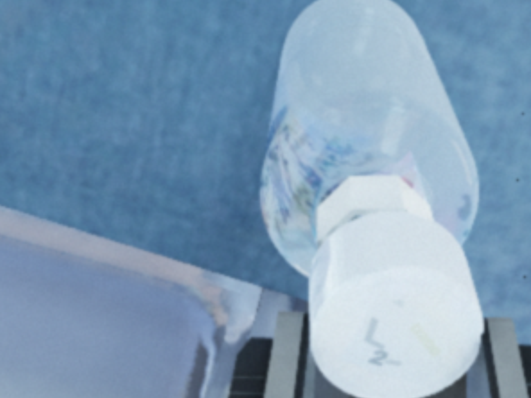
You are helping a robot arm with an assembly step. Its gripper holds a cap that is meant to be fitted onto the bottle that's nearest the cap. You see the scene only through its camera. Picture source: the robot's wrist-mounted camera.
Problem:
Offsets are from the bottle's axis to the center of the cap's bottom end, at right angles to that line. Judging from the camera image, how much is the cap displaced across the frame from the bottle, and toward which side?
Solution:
1.6 mm toward the right

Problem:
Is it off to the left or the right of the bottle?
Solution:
right

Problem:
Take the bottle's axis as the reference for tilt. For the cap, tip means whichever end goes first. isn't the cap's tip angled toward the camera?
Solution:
yes

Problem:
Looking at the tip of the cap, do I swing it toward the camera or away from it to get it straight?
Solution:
Away
